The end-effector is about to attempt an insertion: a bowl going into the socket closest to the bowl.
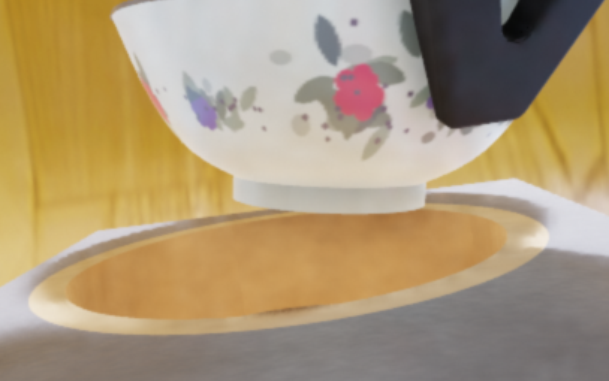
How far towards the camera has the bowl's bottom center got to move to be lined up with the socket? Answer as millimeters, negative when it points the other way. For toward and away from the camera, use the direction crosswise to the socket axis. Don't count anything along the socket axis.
+20.0
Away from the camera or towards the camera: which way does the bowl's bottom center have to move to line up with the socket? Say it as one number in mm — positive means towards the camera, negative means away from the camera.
+20.0
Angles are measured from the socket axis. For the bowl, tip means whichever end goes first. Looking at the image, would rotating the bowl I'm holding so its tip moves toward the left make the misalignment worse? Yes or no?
Yes
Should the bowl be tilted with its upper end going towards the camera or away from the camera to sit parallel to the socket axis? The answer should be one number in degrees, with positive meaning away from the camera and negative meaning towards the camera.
0.0
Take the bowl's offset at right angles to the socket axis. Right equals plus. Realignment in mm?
-10.5 mm
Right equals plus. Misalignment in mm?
10.5 mm
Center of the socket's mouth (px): [280, 250]
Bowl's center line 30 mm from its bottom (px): [331, 55]
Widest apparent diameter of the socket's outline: 446 px
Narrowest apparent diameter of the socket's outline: 94 px
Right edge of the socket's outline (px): [497, 223]
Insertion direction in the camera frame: [0.15, 0.99, 0.08]
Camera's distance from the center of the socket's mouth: 13.1 cm
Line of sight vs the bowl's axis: 82.5°
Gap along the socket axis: 5.6 mm
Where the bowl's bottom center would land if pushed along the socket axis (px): [330, 225]
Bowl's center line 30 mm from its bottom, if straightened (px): [307, 57]
